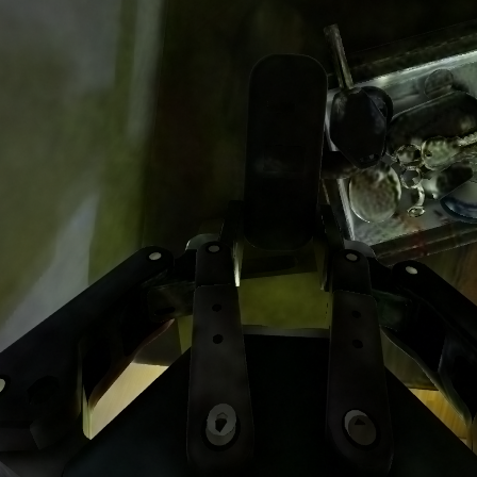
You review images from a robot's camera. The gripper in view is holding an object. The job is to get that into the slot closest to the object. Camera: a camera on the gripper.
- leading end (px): [276, 249]
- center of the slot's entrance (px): [259, 264]
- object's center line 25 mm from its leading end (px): [280, 200]
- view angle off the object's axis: 64 degrees
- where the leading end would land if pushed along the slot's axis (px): [278, 263]

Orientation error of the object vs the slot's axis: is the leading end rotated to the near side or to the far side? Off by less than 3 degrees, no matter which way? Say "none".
none

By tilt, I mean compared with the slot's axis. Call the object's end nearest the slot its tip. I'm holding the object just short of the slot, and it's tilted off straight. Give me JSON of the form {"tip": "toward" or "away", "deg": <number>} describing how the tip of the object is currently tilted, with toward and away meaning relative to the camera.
{"tip": "away", "deg": 2}

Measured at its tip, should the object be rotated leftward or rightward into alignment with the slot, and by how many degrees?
Rightward, 8°

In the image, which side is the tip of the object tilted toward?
Left
